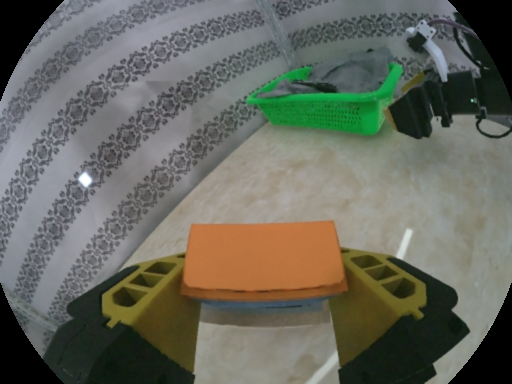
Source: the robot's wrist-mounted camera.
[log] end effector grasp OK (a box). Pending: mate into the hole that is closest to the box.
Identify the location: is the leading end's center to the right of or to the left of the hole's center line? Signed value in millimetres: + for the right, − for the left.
3.1
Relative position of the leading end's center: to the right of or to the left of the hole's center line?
Right
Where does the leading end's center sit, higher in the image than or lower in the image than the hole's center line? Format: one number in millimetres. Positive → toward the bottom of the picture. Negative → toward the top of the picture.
2.4
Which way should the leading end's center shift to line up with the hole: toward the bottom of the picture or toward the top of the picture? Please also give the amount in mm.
2.4 mm up
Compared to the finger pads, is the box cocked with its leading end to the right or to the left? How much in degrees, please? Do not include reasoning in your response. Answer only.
0.3° right
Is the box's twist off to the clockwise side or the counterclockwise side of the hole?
counterclockwise
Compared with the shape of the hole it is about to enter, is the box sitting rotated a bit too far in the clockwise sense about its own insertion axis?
No
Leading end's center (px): (263, 282)
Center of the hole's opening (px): (258, 281)
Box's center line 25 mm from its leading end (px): (263, 273)
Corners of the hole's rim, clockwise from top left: (211, 254), (307, 255), (311, 306), (205, 303)
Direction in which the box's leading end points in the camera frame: [0.04, 0.63, 0.78]
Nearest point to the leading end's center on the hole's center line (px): (258, 278)
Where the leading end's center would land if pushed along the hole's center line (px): (263, 284)
